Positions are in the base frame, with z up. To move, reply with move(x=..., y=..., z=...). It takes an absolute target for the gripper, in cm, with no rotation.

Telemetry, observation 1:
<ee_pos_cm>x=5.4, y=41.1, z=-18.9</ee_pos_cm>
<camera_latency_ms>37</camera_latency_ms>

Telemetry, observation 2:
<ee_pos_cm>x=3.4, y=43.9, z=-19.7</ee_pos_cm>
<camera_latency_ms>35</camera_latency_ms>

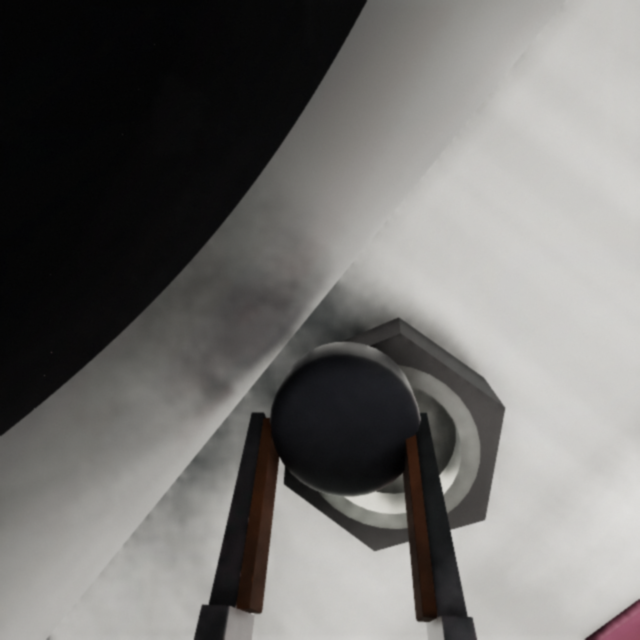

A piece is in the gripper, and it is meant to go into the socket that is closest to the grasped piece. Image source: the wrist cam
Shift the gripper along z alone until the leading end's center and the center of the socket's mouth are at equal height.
move(x=3.4, y=43.9, z=-20.4)

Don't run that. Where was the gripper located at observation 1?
x=5.4, y=41.1, z=-18.9
